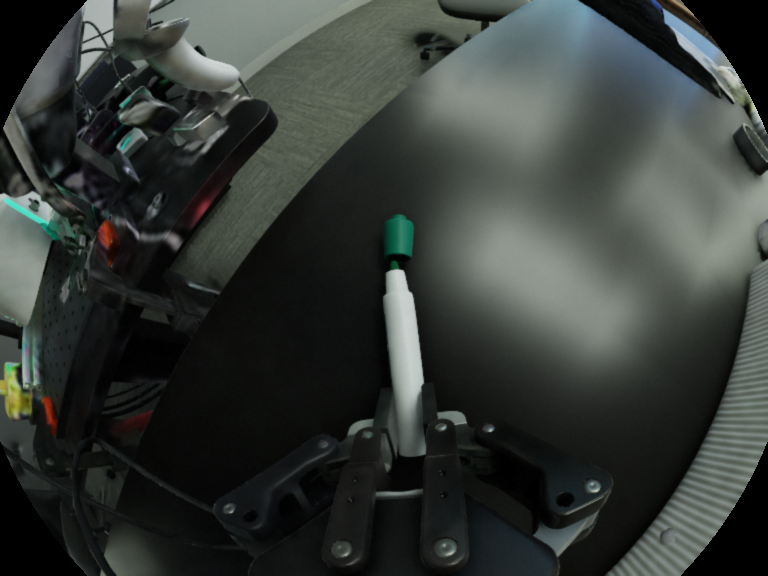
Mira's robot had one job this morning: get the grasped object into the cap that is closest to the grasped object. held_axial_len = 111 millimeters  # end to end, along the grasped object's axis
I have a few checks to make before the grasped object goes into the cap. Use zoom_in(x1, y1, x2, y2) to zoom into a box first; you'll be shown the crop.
zoom_in(340, 230, 450, 340)
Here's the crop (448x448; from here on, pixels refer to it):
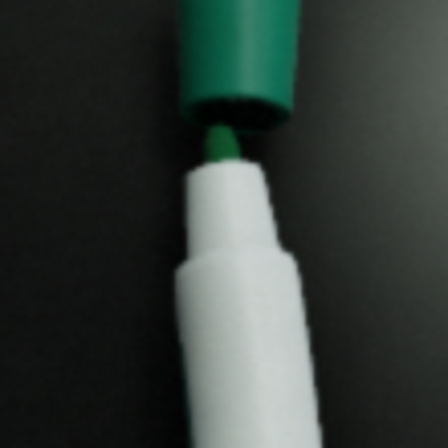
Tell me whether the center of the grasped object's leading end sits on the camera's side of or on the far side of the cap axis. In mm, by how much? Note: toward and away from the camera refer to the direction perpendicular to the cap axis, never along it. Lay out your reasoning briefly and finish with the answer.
Leading end at (218, 128), cap at (235, 116)
Gap along the axis ≈ 2.6 mm
Pushed straight in, it lands at (219, 112)
Its miss has a component of 3.4 px towards the camera
Scale that way ≈ 2.38 px/mm
Offset = 3.4 / 2.38 = 1.4 mm
=> camera's side, 1.4 mm
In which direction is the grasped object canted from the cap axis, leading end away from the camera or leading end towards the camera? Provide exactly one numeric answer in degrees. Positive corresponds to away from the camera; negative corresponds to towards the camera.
2
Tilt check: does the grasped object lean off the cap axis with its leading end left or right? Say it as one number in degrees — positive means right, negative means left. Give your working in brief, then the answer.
Leading end at (218, 128)
30 mm back along its center line: (241, 328)
If it were straight, that would be at (207, 330)
The difference has a component of 34.5 px right
At about 7.16 px/mm, that's 34.5 / 7.16 = 4.8 mm
Its tail end leans asin(4.8 / 30) = 9° that way, so its leading end points left
=> -9
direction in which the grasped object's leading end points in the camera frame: [-0.10, -0.95, 0.28]
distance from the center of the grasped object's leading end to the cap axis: 2.8 mm
